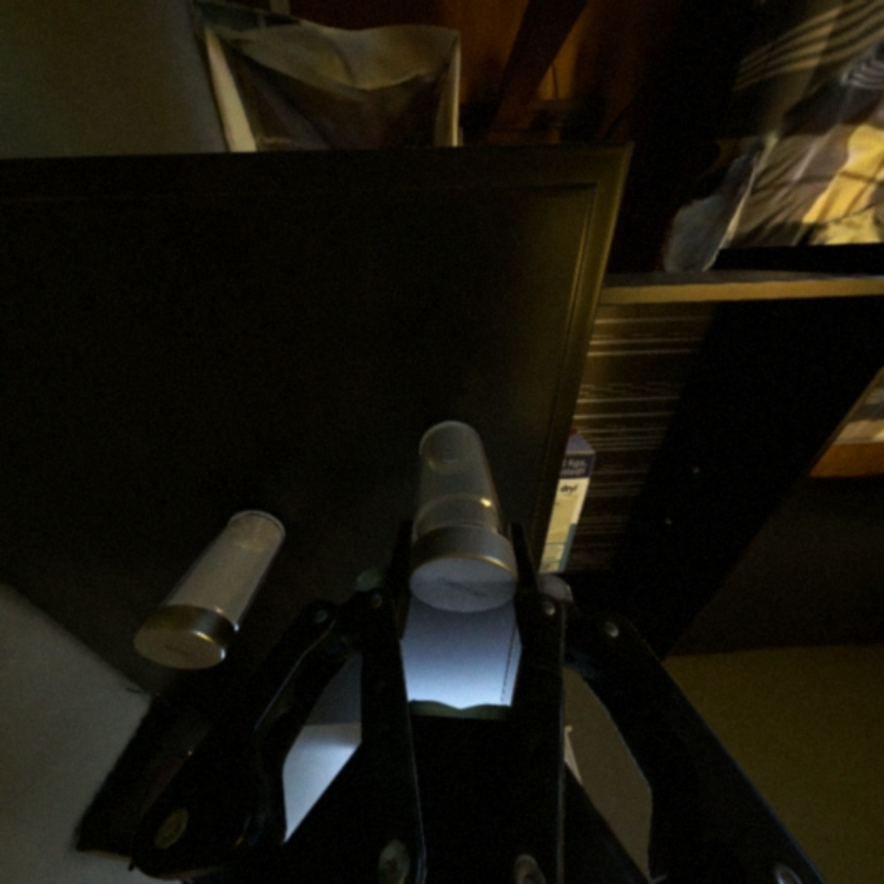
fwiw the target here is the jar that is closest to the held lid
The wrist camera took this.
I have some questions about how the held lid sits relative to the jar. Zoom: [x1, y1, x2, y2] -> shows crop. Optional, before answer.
[350, 420, 540, 610]
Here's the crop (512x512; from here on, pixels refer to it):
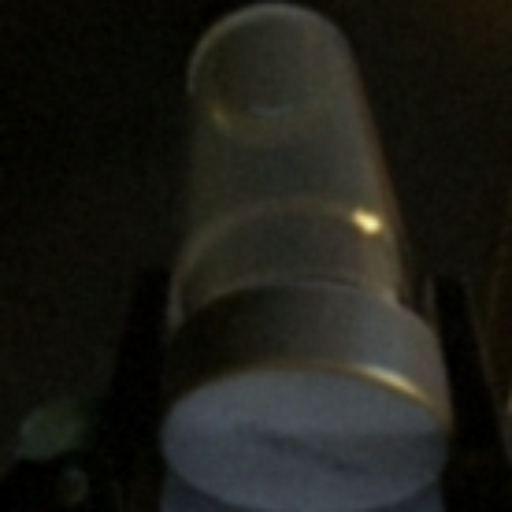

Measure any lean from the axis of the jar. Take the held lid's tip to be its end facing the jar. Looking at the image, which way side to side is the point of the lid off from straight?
Right

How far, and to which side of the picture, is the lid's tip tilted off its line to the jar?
6° to the right

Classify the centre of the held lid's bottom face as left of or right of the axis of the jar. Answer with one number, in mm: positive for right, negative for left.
0.1

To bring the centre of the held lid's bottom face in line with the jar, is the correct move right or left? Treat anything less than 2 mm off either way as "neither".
neither

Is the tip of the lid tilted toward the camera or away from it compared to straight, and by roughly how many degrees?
Toward the camera, 6°

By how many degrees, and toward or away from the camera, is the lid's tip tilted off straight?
6 degrees, toward the camera.

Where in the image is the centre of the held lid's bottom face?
(302, 365)

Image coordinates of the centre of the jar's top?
(294, 296)

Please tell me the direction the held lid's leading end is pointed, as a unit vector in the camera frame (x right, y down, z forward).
[0.05, -0.60, 0.79]

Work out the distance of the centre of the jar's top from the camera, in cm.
14.9 cm

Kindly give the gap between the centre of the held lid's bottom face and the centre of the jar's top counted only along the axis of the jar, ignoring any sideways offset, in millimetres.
14.6

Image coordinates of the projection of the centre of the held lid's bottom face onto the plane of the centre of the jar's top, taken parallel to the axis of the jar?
(294, 297)
